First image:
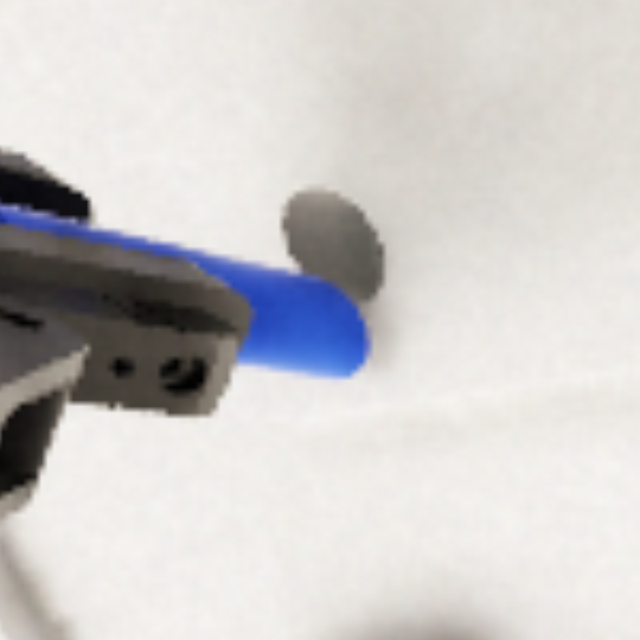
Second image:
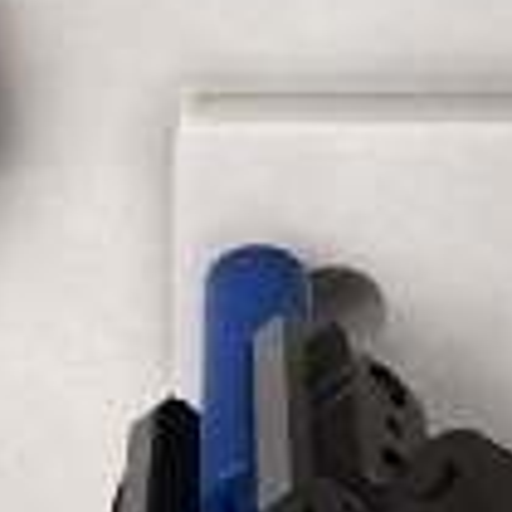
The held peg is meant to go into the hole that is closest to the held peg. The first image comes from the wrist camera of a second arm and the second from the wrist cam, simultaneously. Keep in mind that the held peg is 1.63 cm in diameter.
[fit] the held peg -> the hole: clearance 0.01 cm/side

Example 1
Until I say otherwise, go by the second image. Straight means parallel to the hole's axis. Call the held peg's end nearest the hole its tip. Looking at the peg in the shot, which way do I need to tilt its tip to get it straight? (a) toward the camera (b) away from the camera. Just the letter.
b
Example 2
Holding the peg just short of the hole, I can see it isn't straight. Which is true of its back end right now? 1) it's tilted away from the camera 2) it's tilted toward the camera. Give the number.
1
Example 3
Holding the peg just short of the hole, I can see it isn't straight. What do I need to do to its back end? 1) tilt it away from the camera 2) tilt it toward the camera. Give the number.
2
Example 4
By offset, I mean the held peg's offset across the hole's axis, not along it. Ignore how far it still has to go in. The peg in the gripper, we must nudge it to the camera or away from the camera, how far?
Away from the camera, 7 mm.
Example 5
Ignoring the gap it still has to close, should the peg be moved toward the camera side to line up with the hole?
No
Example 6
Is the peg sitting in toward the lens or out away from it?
in
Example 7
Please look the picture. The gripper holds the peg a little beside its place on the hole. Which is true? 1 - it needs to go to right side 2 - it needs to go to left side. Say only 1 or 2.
1
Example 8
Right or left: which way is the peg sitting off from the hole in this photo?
left
